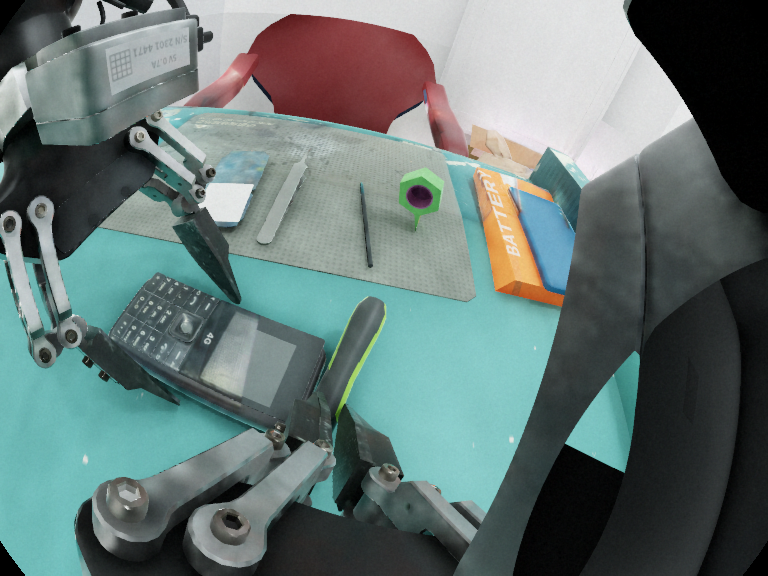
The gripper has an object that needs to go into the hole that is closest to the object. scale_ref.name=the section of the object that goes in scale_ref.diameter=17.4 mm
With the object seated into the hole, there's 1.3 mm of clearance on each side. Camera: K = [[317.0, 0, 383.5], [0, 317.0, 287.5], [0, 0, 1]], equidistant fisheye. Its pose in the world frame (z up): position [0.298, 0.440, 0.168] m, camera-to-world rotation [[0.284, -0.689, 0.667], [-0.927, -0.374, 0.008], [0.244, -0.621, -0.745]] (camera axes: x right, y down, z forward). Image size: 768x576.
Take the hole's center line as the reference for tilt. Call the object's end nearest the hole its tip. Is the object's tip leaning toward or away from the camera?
It's leaning toward the camera.
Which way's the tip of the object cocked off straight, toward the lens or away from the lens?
Toward
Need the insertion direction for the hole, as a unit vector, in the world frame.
[1.00, 0.00, 0.00]
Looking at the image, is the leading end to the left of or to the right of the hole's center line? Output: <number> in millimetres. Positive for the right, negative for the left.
1
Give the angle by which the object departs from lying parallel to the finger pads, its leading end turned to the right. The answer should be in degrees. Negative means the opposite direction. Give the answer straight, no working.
3
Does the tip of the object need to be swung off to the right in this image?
No.
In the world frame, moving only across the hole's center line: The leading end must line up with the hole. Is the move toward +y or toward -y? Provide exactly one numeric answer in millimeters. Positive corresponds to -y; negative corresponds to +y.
-1
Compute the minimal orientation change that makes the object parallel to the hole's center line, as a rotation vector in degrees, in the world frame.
[0, 15, 3]
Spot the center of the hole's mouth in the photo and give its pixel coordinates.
[419, 197]
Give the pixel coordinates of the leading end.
[376, 301]
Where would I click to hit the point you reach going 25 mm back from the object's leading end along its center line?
[357, 341]
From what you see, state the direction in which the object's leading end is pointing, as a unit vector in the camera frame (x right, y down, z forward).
[0.38, -0.80, 0.45]
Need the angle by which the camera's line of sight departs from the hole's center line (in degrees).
31
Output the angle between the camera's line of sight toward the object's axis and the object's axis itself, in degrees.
66
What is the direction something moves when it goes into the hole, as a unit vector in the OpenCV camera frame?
[0.28, -0.69, 0.67]
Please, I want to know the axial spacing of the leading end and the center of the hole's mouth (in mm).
116
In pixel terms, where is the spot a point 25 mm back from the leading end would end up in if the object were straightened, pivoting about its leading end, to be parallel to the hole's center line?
[361, 337]
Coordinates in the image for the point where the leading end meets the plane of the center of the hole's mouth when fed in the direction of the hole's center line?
[419, 197]
